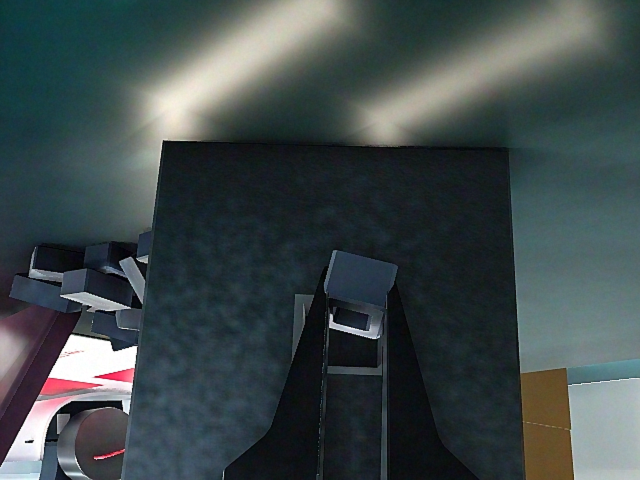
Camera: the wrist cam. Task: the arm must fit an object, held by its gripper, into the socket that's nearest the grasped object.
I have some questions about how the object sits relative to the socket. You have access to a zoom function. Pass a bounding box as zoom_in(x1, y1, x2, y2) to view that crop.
zoom_in(230, 230, 420, 420)
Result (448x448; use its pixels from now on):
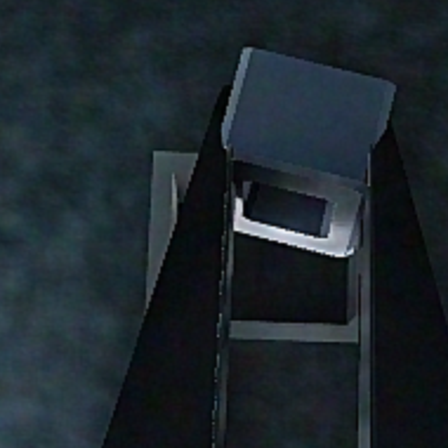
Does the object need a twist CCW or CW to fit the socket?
It needs a 12° twist CCW.
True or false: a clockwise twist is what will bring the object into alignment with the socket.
False
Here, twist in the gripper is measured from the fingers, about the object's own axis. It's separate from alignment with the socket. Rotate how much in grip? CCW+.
+12°
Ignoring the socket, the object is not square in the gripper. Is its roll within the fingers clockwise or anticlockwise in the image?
Clockwise
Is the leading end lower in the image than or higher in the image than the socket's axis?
Higher
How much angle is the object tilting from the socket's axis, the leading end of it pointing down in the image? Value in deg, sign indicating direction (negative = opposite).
1
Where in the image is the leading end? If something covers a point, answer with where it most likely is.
[294, 196]
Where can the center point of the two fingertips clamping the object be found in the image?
[303, 73]
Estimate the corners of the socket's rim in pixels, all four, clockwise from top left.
[173, 168], [358, 175], [356, 325], [166, 318]
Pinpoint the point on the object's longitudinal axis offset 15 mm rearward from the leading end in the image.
[303, 138]
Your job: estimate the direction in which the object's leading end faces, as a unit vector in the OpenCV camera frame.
[0.00, 0.36, 0.93]
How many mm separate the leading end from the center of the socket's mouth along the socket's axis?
Unclear when looking along the axis: probably 0 to 13 mm. A look from the side would settle it.
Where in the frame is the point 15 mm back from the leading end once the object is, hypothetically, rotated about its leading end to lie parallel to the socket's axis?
[302, 142]
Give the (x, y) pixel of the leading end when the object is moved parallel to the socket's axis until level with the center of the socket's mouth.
[290, 224]
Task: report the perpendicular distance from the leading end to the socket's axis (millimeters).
2.8 mm
